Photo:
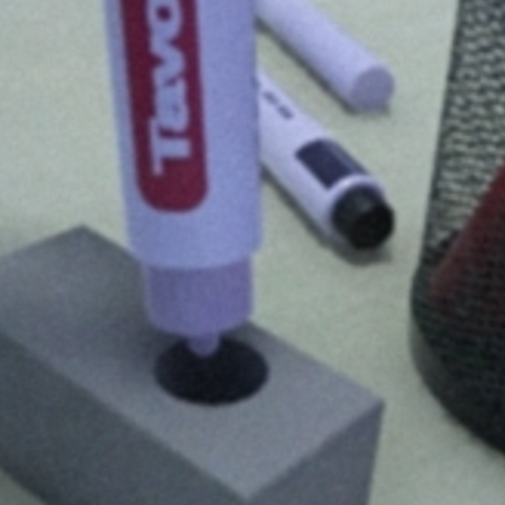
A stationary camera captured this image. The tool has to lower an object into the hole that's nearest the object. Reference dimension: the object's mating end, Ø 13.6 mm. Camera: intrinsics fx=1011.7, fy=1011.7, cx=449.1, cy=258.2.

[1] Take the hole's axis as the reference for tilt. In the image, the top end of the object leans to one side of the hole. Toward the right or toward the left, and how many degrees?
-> Toward the left, 6°
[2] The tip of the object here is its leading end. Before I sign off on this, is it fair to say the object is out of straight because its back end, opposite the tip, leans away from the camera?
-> Yes
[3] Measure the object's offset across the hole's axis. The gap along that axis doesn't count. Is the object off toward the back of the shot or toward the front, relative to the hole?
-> Toward the back
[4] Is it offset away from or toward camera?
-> Away
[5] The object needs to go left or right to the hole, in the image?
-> Right
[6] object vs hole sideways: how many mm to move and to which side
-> 1.1 mm, right
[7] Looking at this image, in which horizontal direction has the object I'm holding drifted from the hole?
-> To the left.
